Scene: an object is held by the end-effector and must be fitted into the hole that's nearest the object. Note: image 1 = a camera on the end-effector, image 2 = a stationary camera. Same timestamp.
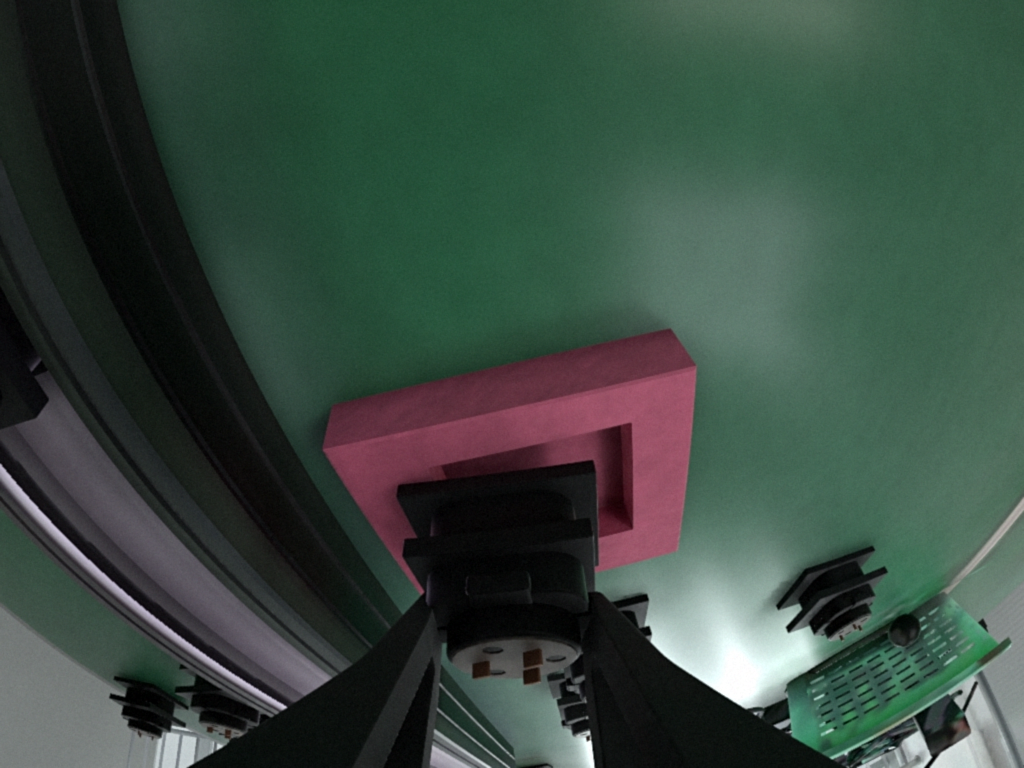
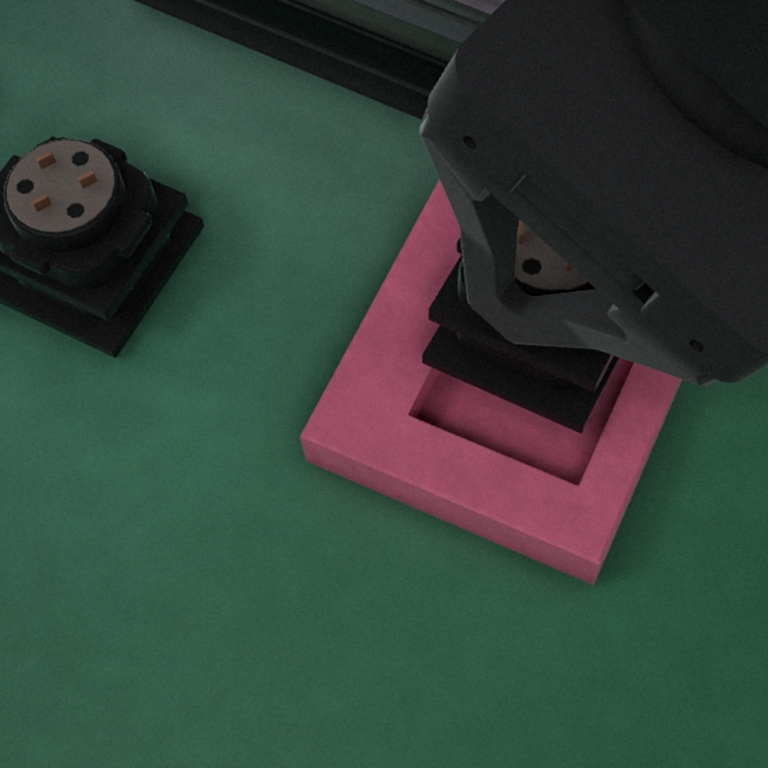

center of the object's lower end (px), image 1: (507, 525)
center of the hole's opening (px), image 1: (543, 504)
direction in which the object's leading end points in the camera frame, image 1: [-0.05, -0.63, 0.78]
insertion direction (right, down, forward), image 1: [-0.12, -0.61, 0.78]
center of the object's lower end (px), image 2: (540, 326)
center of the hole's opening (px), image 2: (530, 368)
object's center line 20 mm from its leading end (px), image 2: (547, 279)
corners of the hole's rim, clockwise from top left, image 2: (486, 259), (651, 322), (578, 486), (407, 415)
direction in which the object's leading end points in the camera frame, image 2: [0.02, 0.49, 0.87]
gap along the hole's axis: 2.7 mm
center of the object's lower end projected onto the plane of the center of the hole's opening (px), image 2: (539, 331)
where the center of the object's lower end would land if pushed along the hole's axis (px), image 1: (506, 516)

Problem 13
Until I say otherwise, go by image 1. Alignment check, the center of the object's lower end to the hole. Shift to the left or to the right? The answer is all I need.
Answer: right

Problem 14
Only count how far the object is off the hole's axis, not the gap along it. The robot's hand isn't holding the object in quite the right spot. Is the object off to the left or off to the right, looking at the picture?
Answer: It's off to the left.

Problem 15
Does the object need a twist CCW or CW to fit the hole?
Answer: It needs a 2° twist CCW.

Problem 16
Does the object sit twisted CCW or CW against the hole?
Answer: It sits twisted 2° CW.

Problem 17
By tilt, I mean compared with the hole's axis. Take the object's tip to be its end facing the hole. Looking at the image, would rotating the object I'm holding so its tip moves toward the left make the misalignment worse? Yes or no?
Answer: No

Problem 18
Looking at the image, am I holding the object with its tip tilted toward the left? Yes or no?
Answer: No

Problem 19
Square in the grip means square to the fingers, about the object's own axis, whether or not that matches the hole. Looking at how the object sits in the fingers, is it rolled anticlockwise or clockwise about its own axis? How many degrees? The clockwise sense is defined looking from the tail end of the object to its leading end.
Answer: 9 degrees anticlockwise

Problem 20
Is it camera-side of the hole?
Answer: No.

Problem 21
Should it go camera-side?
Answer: Yes.
